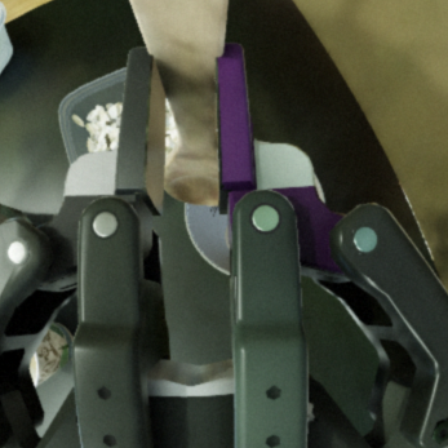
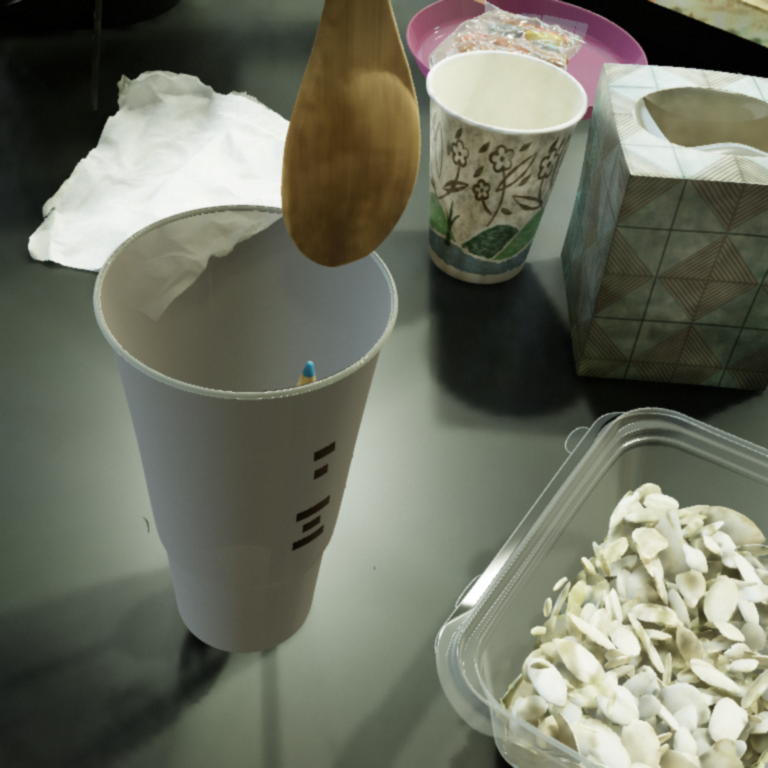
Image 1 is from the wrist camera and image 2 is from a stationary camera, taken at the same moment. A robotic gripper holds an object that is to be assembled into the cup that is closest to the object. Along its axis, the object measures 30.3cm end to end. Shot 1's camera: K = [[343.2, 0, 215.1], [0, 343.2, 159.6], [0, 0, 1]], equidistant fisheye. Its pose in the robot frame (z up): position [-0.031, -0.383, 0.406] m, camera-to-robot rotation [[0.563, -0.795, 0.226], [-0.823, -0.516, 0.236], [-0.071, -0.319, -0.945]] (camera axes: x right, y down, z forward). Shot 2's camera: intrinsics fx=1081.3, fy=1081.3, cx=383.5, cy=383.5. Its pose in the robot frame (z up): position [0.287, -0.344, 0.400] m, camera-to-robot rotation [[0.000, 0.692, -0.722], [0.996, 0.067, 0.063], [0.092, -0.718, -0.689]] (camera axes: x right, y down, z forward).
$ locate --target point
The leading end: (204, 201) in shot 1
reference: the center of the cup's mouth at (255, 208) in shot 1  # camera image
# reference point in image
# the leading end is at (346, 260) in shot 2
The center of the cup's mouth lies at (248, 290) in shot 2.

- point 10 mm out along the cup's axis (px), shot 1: (256, 205)
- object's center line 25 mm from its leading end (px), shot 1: (203, 193)
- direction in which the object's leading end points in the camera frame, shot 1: [0.00, 0.31, 0.95]
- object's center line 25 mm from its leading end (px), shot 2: (346, 199)
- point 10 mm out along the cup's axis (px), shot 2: (248, 265)
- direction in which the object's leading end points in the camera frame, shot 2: [-0.03, 0.70, 0.71]
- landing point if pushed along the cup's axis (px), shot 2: (346, 267)
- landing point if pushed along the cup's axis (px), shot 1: (204, 202)
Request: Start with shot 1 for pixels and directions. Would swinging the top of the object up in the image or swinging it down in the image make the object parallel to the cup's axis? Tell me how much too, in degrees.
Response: 1° up
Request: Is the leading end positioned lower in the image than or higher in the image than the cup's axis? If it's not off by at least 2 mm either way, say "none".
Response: higher
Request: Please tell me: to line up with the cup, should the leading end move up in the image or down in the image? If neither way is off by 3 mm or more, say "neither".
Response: down
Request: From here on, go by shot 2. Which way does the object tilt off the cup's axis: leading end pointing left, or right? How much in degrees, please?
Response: 4° right
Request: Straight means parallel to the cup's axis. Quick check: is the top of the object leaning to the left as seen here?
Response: Yes.
